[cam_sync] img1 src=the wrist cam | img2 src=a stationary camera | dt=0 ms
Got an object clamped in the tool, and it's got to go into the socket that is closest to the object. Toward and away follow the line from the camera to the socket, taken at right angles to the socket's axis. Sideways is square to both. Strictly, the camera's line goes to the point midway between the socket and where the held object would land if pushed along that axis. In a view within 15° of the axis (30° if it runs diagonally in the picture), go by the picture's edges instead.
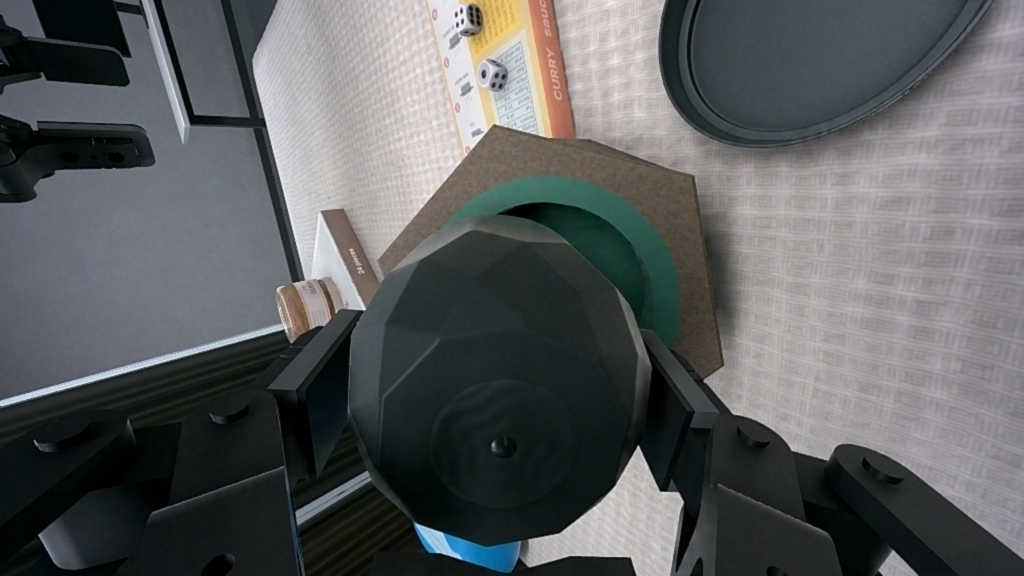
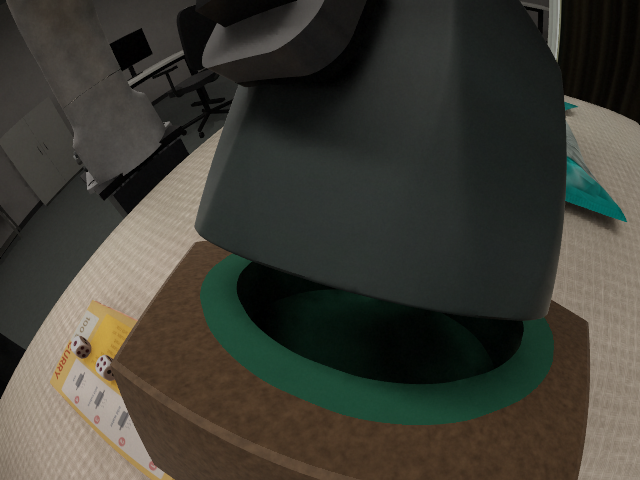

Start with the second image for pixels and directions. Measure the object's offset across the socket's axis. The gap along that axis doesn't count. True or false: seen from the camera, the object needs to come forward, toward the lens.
False
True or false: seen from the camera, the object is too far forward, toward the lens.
True
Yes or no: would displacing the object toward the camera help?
No
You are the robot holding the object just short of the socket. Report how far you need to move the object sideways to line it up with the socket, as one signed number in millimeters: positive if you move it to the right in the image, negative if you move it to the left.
+4.0 mm
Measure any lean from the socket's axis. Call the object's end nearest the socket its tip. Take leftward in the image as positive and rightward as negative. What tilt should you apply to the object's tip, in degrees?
-4°
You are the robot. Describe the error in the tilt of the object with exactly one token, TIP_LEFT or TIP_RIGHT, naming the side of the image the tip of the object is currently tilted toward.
TIP_LEFT
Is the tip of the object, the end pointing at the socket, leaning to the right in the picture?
No
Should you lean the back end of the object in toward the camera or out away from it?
toward
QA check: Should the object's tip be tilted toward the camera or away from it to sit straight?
The tip should be tilted 13° away from the camera.
